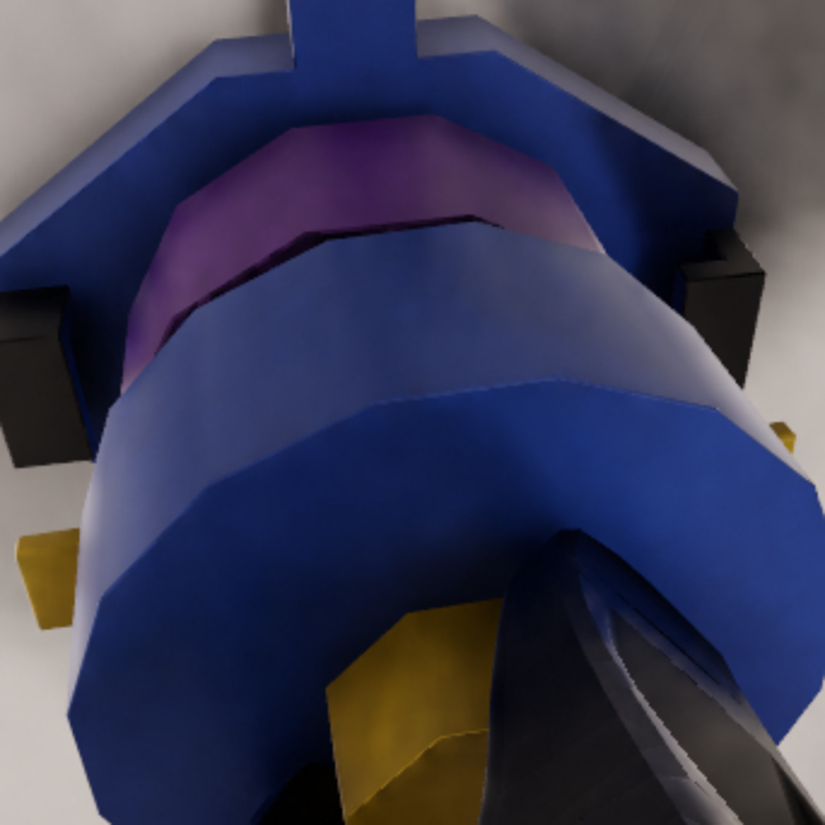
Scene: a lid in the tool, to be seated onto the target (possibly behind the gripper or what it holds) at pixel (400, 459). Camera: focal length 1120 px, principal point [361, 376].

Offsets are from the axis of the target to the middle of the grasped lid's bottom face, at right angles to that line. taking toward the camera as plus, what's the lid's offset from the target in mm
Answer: -3 mm
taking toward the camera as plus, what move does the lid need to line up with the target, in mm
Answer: +3 mm
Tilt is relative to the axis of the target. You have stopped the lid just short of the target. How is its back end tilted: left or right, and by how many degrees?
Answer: Right, 3.2°
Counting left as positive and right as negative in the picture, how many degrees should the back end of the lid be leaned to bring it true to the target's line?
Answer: 3.2°
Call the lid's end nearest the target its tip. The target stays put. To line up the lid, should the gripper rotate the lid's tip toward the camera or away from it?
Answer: Rotate the tip 2.9° toward the camera.
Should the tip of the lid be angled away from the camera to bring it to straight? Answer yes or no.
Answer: no
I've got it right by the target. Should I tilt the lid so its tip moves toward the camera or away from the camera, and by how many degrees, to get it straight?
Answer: Tip toward the camera, 2.9°
